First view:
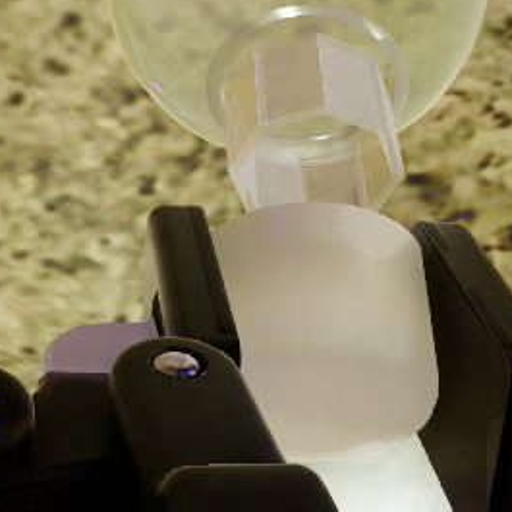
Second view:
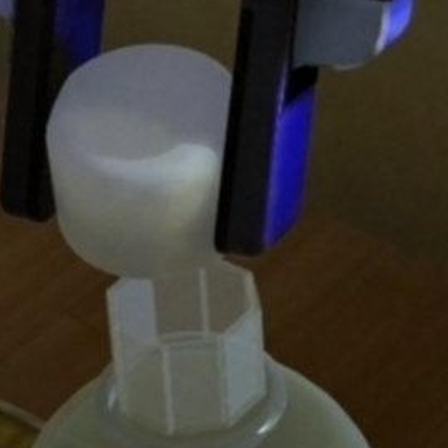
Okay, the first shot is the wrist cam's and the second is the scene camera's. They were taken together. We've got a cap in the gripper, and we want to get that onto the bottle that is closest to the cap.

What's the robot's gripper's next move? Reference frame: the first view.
Swing the cap's tail end 11.4° to the near side, pivoting on its leading end. Move the cap 2.7 mm right. Then guide it straight on.
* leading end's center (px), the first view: (305, 267)
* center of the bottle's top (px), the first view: (316, 173)
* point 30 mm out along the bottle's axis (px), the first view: (338, 351)
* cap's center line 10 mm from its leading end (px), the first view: (311, 340)
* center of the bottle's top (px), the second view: (183, 299)
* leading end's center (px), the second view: (157, 204)
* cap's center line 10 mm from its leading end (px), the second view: (150, 154)
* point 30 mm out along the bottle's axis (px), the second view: (171, 125)
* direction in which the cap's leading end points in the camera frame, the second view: [0.08, 0.71, 0.70]
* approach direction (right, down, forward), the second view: [0.05, 0.83, 0.55]
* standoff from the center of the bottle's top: 16.7 mm
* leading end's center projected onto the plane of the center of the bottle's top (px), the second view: (164, 299)
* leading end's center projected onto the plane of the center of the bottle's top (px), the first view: (295, 175)
